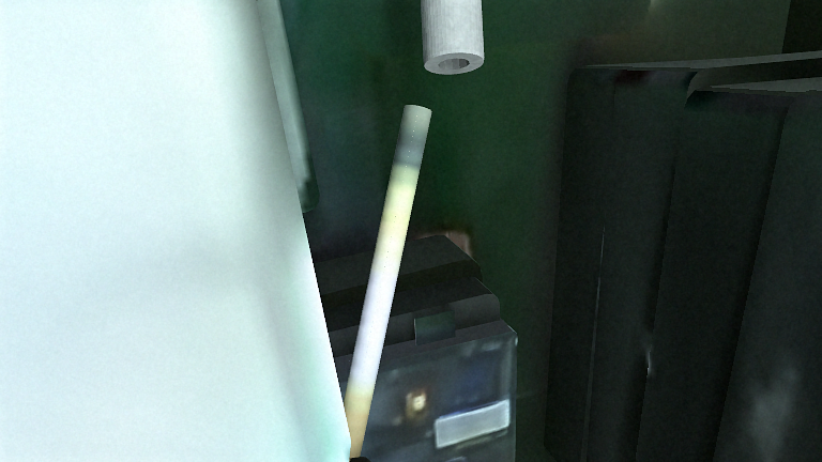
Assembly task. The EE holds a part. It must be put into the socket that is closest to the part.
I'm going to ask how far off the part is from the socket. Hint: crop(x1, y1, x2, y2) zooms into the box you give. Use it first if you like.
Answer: crop(240, 0, 570, 330)
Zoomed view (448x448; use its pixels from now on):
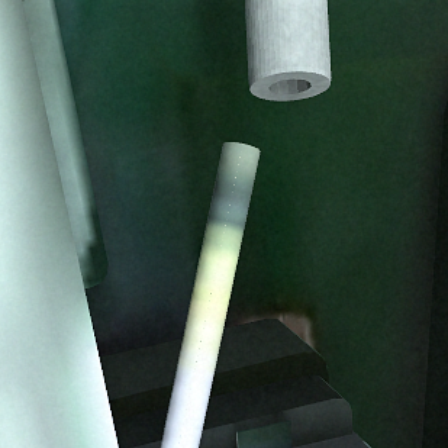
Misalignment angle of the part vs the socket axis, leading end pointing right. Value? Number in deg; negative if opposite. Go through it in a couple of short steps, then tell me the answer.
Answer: Leading end at (241, 147)
30 mm back along its center line: (193, 378)
If it were straight, that would be at (253, 384)
The difference has a component of 59.8 px left
At about 7.87 px/mm, that's 59.8 / 7.87 = 7.6 mm
Its back end leans asin(7.6 / 30) = 15° that way, so its leading end points right
Answer: 15
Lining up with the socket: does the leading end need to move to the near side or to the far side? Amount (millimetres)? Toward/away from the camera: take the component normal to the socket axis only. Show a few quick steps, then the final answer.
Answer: Leading end at (241, 147), socket at (290, 87)
Gap along the axis ≈ 8.8 mm
Pushed straight in, it lands at (238, 78)
Its miss has a component of 12.2 px to the near side
Scale that way ≈ 2.81 px/mm
Offset = 12.2 / 2.81 = 4.3 mm
Answer: Far side, 4.3 mm
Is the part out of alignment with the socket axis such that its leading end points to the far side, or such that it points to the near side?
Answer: Near side
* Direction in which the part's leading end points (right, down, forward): [0.20, -0.98, -0.03]
